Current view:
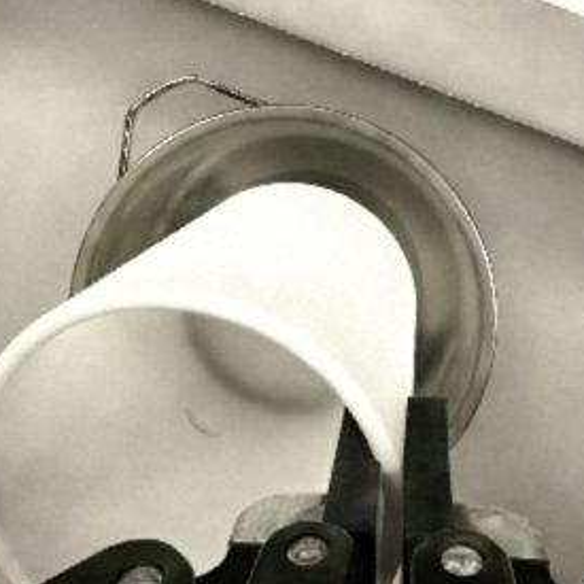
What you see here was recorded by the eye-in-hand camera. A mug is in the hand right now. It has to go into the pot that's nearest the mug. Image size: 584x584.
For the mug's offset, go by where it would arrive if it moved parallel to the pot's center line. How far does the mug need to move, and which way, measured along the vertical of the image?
7.1 mm toward the bottom

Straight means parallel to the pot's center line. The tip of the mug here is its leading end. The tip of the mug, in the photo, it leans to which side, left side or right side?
right

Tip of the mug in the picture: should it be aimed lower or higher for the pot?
lower

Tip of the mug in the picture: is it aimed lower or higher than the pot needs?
higher

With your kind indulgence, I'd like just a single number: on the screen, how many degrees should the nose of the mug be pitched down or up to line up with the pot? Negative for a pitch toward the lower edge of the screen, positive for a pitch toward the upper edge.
-13°

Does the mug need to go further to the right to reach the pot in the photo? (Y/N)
N
